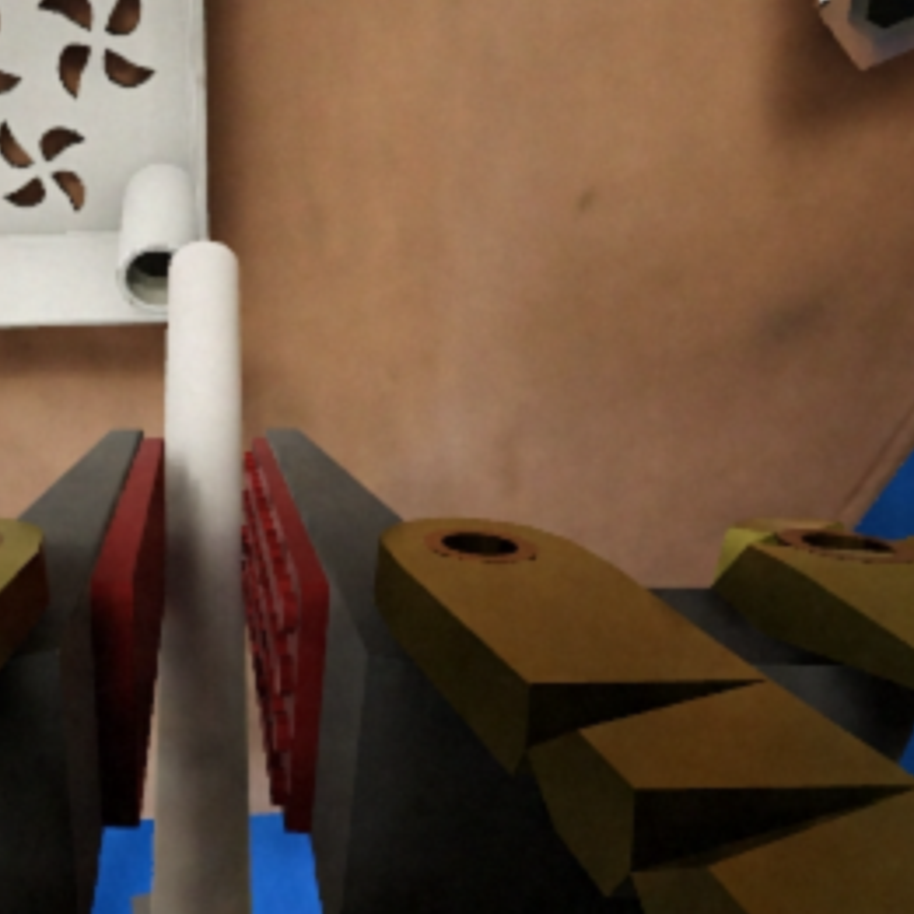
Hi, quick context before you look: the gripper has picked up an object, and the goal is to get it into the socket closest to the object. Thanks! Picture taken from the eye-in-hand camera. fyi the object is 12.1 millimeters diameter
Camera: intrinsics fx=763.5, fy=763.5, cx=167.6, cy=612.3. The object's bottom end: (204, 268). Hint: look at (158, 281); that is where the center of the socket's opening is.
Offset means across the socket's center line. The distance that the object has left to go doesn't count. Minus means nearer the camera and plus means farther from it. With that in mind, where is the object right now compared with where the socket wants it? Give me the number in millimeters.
-9.5 mm
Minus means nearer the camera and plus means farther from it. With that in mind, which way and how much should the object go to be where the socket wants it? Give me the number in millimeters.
+9.5 mm
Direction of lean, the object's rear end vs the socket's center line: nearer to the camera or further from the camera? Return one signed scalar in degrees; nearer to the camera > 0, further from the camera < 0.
-6
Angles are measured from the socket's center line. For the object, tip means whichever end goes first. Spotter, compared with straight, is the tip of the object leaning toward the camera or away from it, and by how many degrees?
Toward the camera, 6°
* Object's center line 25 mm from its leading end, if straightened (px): (202, 372)
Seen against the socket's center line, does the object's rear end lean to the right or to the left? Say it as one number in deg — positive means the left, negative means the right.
-1
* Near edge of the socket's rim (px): (158, 252)
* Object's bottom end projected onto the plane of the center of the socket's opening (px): (204, 237)
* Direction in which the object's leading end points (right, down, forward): [0.02, -0.92, 0.39]
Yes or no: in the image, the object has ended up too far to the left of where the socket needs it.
No
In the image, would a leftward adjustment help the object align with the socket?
Yes
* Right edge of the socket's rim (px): (190, 282)
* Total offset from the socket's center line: 12.6 mm
